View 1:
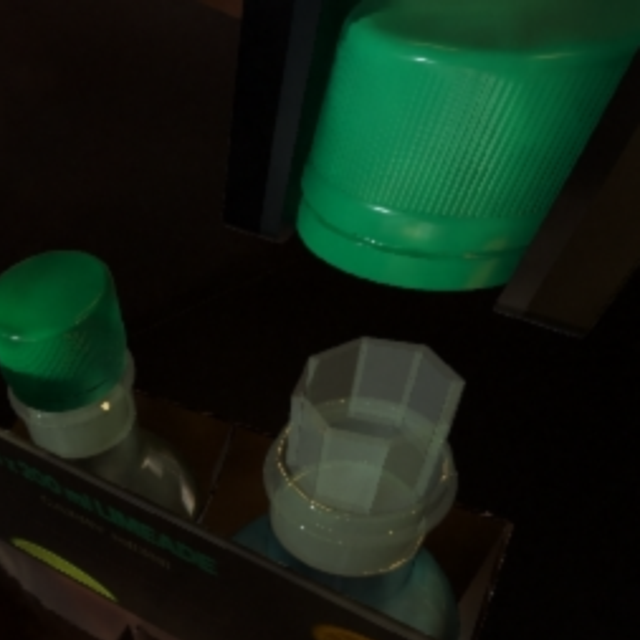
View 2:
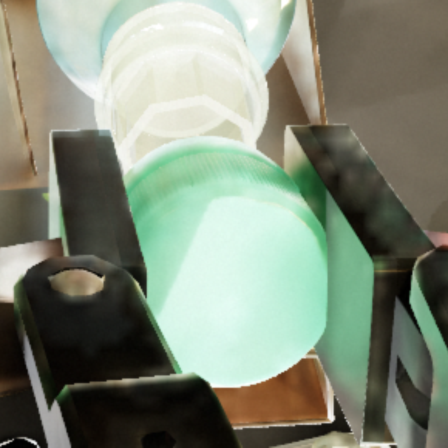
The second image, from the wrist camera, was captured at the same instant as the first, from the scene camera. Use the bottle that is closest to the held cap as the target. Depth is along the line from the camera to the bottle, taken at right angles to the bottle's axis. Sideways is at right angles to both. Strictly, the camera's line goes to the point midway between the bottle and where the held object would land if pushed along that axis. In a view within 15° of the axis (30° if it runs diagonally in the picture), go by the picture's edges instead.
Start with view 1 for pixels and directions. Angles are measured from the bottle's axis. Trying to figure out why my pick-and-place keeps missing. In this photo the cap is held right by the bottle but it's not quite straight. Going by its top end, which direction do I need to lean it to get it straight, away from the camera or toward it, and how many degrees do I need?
Toward the camera, 7.7°

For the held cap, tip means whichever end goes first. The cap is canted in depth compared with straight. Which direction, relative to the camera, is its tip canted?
Toward the camera

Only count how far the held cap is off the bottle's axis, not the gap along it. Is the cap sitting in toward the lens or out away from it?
out

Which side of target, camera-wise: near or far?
Far.

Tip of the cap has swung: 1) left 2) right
1

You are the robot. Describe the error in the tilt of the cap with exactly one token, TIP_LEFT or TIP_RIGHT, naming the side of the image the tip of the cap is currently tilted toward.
TIP_LEFT
